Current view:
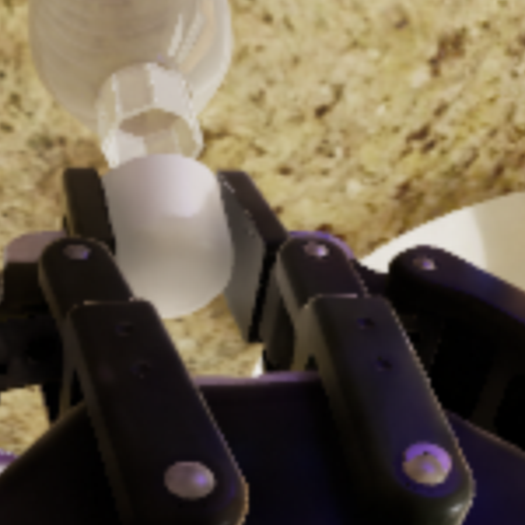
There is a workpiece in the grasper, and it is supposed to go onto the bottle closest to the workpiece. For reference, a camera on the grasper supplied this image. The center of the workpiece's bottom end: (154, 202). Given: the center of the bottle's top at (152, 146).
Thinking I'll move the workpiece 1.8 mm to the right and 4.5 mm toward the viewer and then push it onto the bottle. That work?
No. Tilt the workpiece's rear end 7° toward the viewer, pivoting on its leading end. Then make that move, and guide it straight on.
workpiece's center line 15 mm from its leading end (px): (163, 255)
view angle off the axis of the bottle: 35°
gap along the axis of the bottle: 13.9 mm
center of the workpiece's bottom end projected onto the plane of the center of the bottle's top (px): (148, 164)
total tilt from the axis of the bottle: 7°
